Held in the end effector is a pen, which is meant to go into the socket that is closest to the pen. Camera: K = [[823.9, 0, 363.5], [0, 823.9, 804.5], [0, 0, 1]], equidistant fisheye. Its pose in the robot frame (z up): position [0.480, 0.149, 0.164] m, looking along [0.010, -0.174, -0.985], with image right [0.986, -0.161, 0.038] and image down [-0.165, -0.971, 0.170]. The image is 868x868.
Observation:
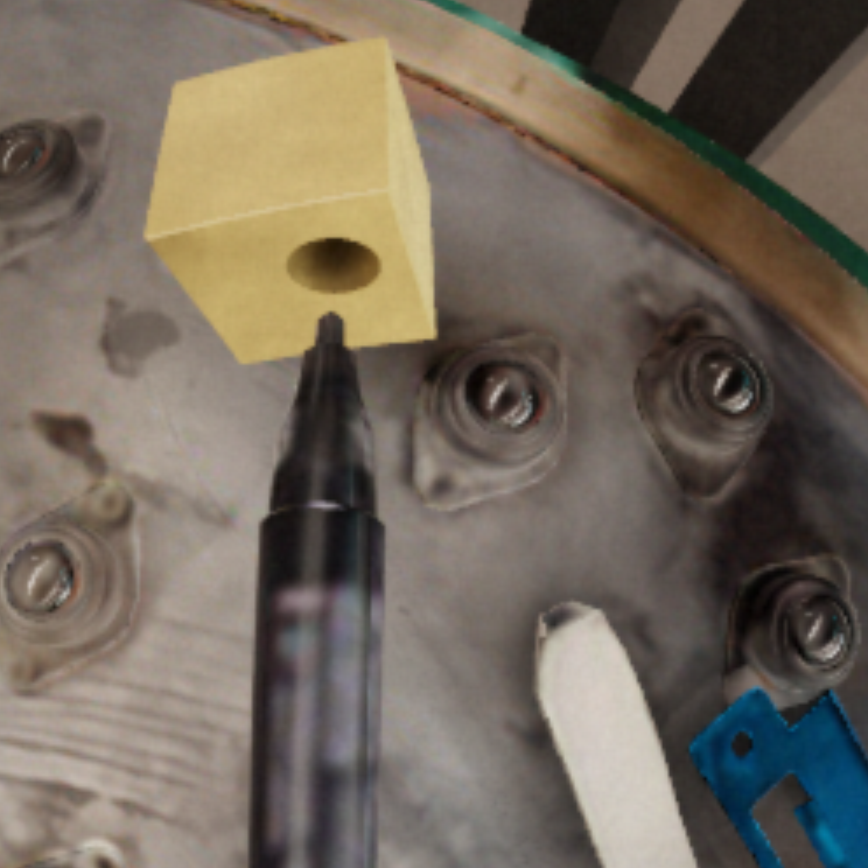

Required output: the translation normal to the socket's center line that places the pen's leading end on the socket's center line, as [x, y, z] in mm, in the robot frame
[-0.2, -1.4, -7.2]
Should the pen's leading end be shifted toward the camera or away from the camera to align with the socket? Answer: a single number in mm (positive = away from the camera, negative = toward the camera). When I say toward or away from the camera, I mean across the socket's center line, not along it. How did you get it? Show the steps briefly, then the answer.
Leading end at [331, 313], socket at [333, 266]
Gap along the axis ≈ 14.2 mm
Pushed straight in, it lands at [333, 235]
Its miss has a component of 31.2 px toward the camera
Scale that way ≈ 4.26 px/mm
Offset = 31.2 / 4.26 = 7.3 mm
Answer: +7.3
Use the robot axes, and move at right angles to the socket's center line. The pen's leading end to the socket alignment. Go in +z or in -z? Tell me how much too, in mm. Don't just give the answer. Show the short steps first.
Move right ≈ 0.1 mm, along [0.98, -0.17, -0.01]
Move away from the camera ≈ 7.3 mm, along [-0.04, -0.19, -0.98]
z: 0.1 × -0.01 + 7.3 × -0.98 = -7.2 mm
Answer: -z, 7.2 mm
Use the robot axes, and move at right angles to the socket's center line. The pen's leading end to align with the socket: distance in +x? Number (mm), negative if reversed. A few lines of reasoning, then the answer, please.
Move right ≈ 0.1 mm, along [0.98, -0.17, -0.01]
Move away from the camera ≈ 7.3 mm, along [-0.04, -0.19, -0.98]
x: 0.1 × 0.98 + 7.3 × -0.04 = -0.2 mm
Answer: -0.2
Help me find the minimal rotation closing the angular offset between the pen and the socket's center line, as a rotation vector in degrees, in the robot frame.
[-3, 1, 1]
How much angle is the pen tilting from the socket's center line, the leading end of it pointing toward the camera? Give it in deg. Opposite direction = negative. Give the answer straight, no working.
+3
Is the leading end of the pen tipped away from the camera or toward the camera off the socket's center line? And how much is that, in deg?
Toward, 3°
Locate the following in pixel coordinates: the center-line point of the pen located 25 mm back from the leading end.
[323, 485]
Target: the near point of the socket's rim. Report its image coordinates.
[334, 237]
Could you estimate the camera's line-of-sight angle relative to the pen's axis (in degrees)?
57°
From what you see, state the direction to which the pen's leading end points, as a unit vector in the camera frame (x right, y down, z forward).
[0.02, -1.00, -0.02]
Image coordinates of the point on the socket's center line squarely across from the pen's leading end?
[331, 343]
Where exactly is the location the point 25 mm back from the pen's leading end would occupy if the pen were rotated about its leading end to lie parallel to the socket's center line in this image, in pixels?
[327, 481]
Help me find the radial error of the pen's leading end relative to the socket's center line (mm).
7.3 mm
